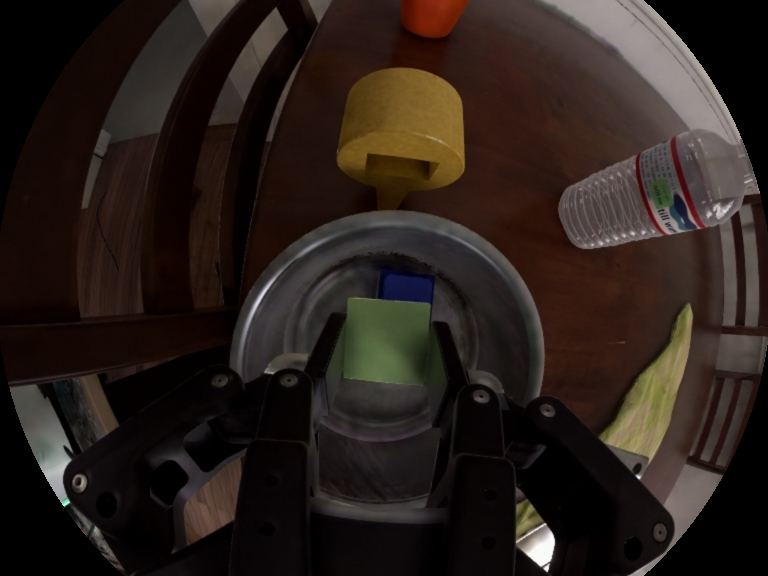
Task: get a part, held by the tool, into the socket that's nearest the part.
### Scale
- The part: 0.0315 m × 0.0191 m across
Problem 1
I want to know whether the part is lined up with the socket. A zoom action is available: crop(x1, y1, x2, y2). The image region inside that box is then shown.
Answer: crop(250, 110, 570, 430)
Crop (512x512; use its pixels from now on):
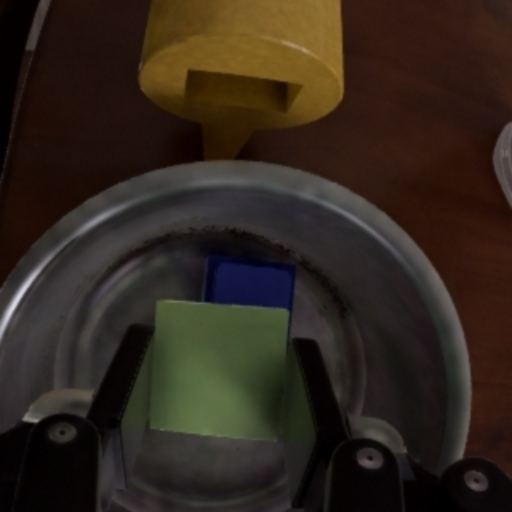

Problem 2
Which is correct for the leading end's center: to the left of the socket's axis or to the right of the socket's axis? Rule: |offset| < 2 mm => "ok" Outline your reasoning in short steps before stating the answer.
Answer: Leading end at (225, 304), socket at (240, 91)
Gap along the axis ≈ 61.3 mm
Pushed straight in, it lands at (242, 84)
Its miss has a component of 2.3 px right
Scale that way ≈ 3.52 px/mm
Offset = 2.3 / 3.52 = 0.7 mm
=> ok

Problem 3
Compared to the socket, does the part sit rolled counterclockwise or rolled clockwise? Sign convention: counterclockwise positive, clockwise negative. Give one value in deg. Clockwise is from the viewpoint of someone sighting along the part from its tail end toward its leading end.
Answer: 11

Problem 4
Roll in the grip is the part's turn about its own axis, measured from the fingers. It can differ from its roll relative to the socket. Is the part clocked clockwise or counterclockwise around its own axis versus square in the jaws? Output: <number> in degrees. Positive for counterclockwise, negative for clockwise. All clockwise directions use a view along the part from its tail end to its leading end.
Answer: 6

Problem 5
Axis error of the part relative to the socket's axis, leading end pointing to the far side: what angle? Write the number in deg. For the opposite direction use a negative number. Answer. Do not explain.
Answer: 0

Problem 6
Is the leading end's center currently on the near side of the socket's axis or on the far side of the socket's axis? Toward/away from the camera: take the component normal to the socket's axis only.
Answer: near side
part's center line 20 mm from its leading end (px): (219, 382)
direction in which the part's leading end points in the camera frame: [0.07, -1.00, 0.03]
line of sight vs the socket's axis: 63°
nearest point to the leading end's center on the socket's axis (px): (222, 304)
